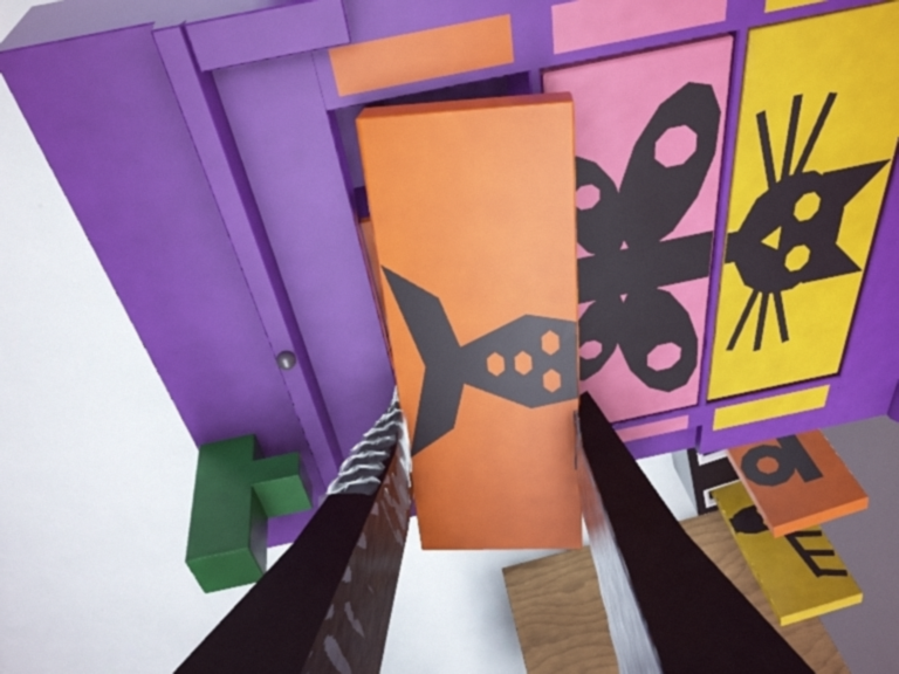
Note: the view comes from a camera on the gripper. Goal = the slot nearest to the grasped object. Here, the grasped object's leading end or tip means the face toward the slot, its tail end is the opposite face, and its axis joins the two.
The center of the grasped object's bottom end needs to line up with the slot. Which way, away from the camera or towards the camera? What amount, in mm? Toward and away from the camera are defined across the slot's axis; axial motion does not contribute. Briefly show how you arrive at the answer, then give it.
Leading end at (486, 345), slot at (462, 305)
Gap along the axis ≈ 17.1 mm
Pushed straight in, it lands at (470, 293)
Its miss has a component of 9.7 px towards the camera
Scale that way ≈ 3.79 px/mm
Offset = 9.7 / 3.79 = 2.6 mm
Answer: 2.6 mm away

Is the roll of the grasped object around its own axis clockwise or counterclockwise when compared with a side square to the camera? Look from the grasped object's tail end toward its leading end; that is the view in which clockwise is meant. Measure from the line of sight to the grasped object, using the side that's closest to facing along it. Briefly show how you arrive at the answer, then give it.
Across its leading end, its midline runs from (398, 349) to (576, 341)
Square to the camera, that would run from (397, 338) to (576, 353)
So it's rolled about 8° counterclockwise
Answer: counterclockwise

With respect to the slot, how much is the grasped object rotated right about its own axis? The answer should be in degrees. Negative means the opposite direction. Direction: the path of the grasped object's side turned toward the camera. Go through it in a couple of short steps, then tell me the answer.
Across its leading end, its midline runs from (398, 349) to (576, 341)
Matched to the slot, that would run from (399, 352) to (576, 338)
So it's rolled about 3° right
Answer: 3

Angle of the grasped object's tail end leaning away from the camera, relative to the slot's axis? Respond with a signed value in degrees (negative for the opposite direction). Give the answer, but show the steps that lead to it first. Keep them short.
Leading end at (486, 345)
10 mm back along its center line: (484, 373)
If it were straight, that would be at (497, 380)
The difference has a component of 9.0 px towards the camera
At about 4.02 px/mm, that's 9.0 / 4.02 = 2.2 mm
Its tail end leans asin(2.2 / 10) = 13° that way, so its leading end points away from the camera
Answer: -13

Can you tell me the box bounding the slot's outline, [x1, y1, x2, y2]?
[325, 69, 556, 468]

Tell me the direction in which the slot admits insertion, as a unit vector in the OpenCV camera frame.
[-0.16, -0.63, 0.76]

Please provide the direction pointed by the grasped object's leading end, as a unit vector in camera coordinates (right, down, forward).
[0.08, -0.49, 0.87]

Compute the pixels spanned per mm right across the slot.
4.8

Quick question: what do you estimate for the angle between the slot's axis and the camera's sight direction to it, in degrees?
38

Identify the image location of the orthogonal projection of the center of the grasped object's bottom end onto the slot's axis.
(478, 358)

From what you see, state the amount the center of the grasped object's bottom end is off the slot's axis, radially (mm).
3.4
